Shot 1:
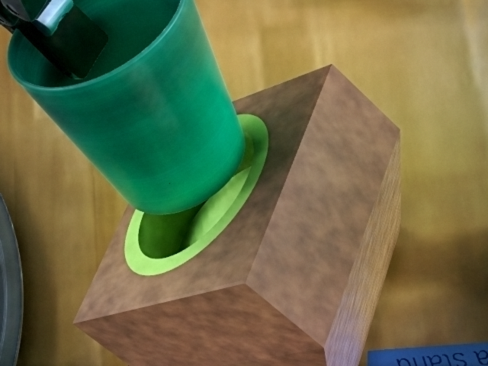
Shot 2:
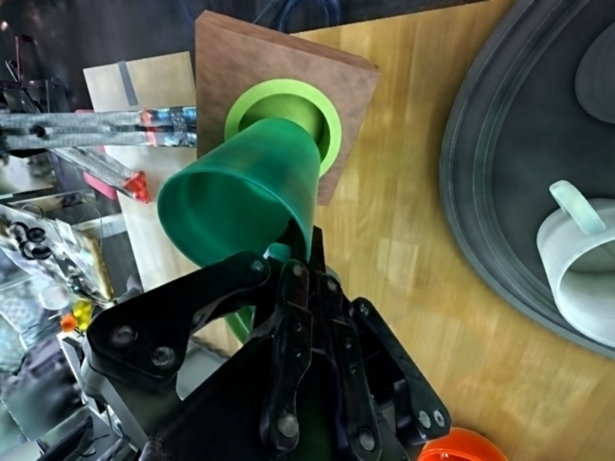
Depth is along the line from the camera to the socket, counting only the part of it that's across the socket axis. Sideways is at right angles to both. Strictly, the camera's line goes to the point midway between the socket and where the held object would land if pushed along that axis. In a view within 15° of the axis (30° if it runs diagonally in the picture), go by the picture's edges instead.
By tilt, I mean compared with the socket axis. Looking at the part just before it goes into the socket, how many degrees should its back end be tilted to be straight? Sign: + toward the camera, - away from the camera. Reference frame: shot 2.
-4.1°
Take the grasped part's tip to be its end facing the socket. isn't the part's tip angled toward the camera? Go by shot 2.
no
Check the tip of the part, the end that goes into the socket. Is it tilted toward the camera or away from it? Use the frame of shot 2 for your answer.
Away from it
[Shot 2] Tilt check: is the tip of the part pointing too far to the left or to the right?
right
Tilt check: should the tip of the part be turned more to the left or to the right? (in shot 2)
left
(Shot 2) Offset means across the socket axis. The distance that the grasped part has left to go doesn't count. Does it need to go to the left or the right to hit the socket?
right
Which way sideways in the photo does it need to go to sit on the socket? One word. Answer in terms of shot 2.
right
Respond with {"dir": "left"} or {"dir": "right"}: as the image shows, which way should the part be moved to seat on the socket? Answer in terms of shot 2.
{"dir": "right"}
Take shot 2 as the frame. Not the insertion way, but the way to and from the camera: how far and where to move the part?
5 mm closer to the camera
